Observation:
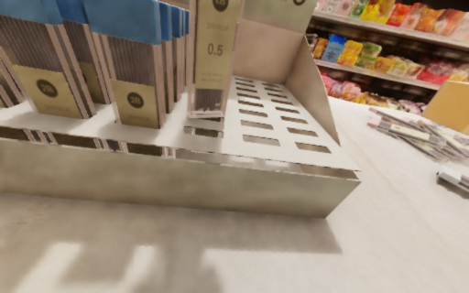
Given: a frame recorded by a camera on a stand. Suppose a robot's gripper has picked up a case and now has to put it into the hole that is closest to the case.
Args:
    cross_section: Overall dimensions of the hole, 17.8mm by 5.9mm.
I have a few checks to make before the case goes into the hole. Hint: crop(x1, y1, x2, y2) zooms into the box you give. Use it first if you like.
crop(80, 0, 290, 210)
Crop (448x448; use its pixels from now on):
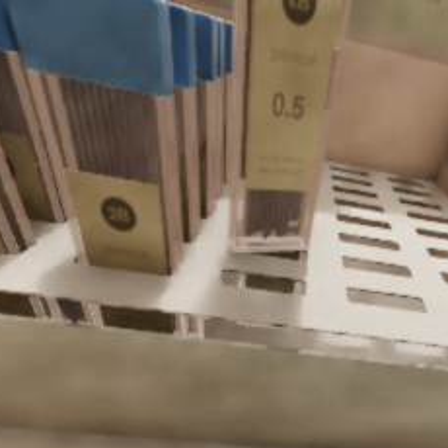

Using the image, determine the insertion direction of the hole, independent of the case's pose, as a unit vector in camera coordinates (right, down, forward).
[-0.19, 0.78, 0.59]

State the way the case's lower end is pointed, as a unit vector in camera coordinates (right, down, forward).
[-0.20, 0.77, 0.61]

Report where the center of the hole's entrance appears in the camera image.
[270, 250]

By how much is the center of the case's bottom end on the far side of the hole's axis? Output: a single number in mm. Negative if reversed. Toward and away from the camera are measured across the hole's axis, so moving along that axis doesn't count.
0

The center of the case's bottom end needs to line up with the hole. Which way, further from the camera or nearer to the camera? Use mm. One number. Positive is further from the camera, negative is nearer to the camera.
0

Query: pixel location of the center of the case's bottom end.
[269, 246]

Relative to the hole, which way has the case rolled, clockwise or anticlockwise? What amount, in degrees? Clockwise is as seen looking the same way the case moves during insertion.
21 degrees anticlockwise

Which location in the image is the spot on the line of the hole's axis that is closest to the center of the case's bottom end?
[271, 246]

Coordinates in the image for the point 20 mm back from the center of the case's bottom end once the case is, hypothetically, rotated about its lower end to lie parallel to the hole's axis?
[278, 156]

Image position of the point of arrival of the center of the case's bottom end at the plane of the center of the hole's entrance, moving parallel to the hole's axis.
[269, 250]

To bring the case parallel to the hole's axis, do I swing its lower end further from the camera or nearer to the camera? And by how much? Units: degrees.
2 degrees nearer

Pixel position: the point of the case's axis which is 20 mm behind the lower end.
[278, 156]

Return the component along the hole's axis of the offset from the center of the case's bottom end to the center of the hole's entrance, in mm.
1
